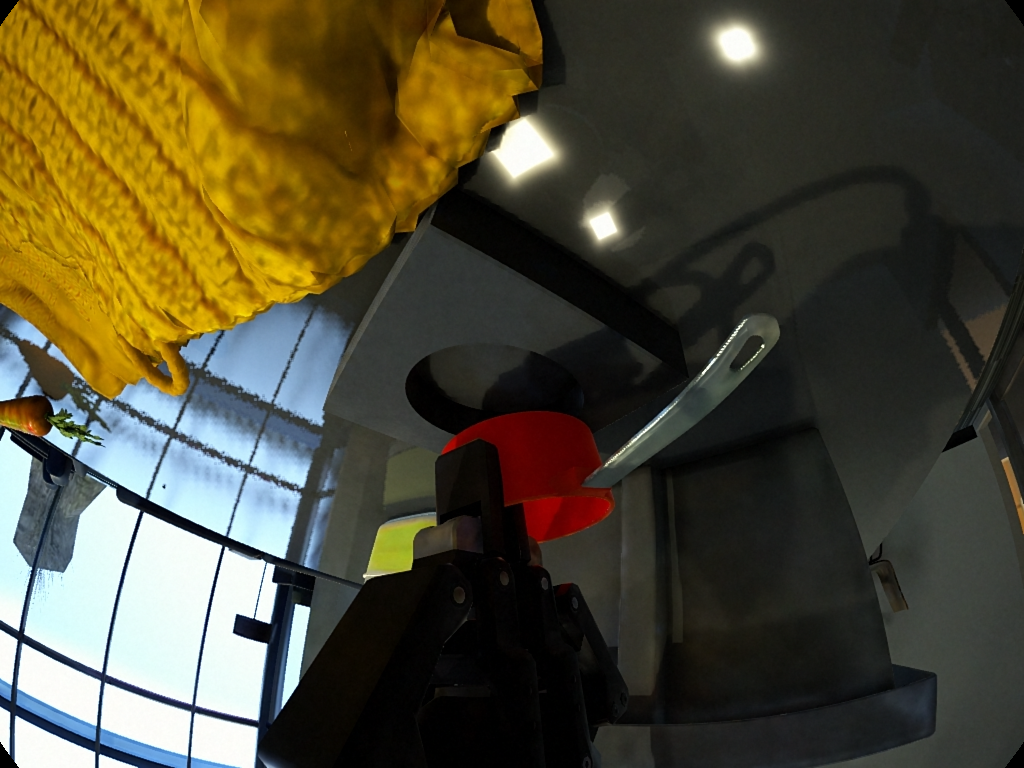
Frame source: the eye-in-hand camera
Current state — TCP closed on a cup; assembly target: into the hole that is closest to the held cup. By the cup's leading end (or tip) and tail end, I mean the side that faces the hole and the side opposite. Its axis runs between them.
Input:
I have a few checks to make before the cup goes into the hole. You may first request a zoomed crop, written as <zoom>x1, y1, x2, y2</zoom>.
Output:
<zoom>400, 220, 740, 560</zoom>
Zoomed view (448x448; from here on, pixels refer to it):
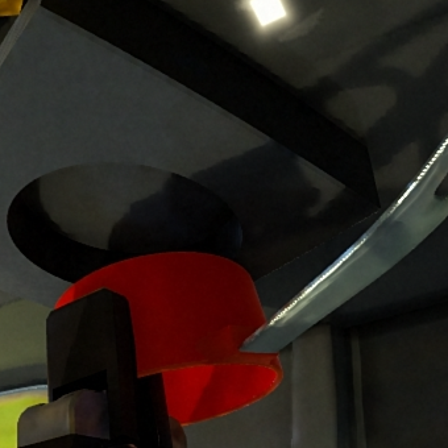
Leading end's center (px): (152, 300)
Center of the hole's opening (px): (123, 239)
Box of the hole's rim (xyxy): [7, 162, 241, 293]
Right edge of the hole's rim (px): (240, 249)
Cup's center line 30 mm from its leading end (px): (170, 395)
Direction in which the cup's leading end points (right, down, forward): [-0.16, -0.81, 0.56]
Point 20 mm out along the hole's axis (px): (116, 304)
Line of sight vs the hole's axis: 57 degrees
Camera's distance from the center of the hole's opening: 15.6 cm
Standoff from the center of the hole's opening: 7.1 mm
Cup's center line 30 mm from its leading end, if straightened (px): (146, 395)
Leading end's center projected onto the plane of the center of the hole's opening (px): (153, 279)
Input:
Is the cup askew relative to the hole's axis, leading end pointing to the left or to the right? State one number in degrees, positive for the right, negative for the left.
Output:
-13
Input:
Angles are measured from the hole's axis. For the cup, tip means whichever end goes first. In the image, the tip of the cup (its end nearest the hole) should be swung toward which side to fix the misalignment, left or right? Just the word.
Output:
right
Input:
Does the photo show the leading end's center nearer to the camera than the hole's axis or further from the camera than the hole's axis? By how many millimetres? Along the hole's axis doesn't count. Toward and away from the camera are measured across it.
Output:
Further, 21.0 mm
